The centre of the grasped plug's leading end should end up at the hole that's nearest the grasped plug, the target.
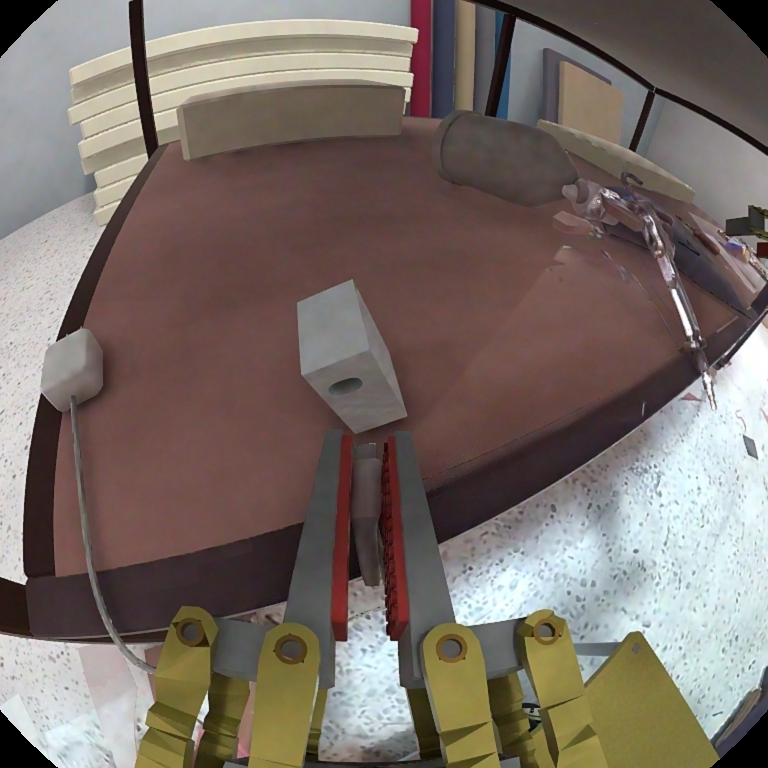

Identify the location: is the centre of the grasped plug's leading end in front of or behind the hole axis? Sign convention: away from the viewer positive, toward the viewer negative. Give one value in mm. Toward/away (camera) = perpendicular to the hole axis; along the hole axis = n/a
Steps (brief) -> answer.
Leading end at [366, 444], hole at [345, 386]
Gap along the axis ≈ 23.2 mm
Pushed straight in, it lands at [355, 391]
Its miss has a component of 6.0 px away from the viewer
Scale that way ≈ 1.55 px/mm
Offset = 6.0 / 1.55 = 3.9 mm
So: 3.9
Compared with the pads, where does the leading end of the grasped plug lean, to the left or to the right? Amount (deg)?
left, 1°
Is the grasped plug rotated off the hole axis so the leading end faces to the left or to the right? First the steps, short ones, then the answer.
Leading end at [366, 444]
30 mm back along its center line: [367, 529]
If it were straight, that would be at [384, 527]
The difference has a component of 17.0 px to the left
At about 3.22 px/mm, that's 17.0 / 3.22 = 5.3 mm
Its rear end leans asin(5.3 / 30) = 10° that way, so its leading end points to the right
So: right
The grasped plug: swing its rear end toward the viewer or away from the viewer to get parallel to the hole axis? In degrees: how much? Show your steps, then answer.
Leading end at [366, 444]
30 mm back along its center line: [367, 529]
If it were straight, that would be at [384, 527]
The difference has a component of 0.4 px toward the viewer
At about 0.69 px/mm, that's 0.4 / 0.69 = 0.6 mm
Its rear end leans asin(0.6 / 30) = 1° that way, so its leading end points away from the viewer
So: away, 1°
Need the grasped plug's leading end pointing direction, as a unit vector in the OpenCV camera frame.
[-0.03, -0.80, 0.60]
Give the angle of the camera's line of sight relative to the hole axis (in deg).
54°
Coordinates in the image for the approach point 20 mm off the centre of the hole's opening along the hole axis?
[353, 433]
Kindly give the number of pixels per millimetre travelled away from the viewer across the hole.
1.6
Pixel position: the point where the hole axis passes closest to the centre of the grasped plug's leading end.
[355, 441]
